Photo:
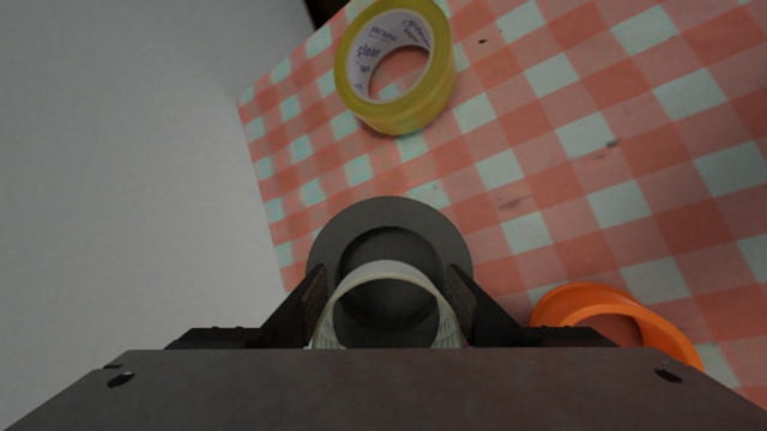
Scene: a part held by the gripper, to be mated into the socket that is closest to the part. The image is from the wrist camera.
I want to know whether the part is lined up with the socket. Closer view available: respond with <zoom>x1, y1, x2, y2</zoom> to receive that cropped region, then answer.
<zoom>260, 141, 550, 431</zoom>
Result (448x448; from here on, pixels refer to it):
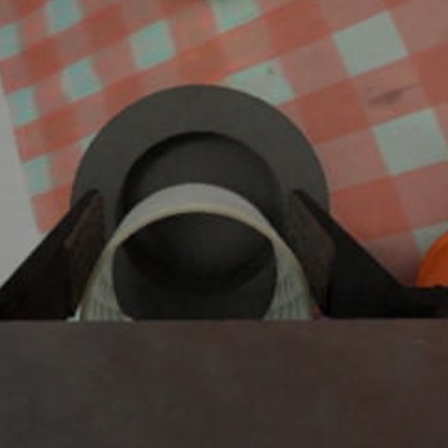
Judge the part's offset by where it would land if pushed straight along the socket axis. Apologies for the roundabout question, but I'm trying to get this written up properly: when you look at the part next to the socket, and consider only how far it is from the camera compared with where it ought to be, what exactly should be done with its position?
Move it closer to the camera
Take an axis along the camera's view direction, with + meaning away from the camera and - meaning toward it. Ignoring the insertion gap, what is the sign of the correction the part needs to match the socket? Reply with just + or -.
-
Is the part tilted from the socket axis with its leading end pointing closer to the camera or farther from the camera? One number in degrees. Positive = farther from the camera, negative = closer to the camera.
6
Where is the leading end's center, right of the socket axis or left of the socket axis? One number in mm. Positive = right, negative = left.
-4.0
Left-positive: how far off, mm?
4.0 mm
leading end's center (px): (194, 272)
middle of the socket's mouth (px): (200, 215)
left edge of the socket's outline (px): (115, 220)
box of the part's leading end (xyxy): [106, 183, 282, 361]
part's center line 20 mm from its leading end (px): (195, 291)
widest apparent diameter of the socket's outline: 170 px
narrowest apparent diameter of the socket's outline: 164 px
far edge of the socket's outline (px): (204, 296)
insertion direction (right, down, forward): [-0.01, -0.08, 1.00]
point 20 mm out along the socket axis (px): (201, 230)
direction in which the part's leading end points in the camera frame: [-0.01, 0.02, 1.00]
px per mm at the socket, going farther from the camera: 2.0
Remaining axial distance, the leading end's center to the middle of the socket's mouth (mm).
Can't tell exactly at this size: probably 2 to 22 mm. A closer look would settle it.
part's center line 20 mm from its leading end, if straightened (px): (195, 296)
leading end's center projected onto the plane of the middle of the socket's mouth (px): (194, 255)
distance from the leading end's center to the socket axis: 20.8 mm
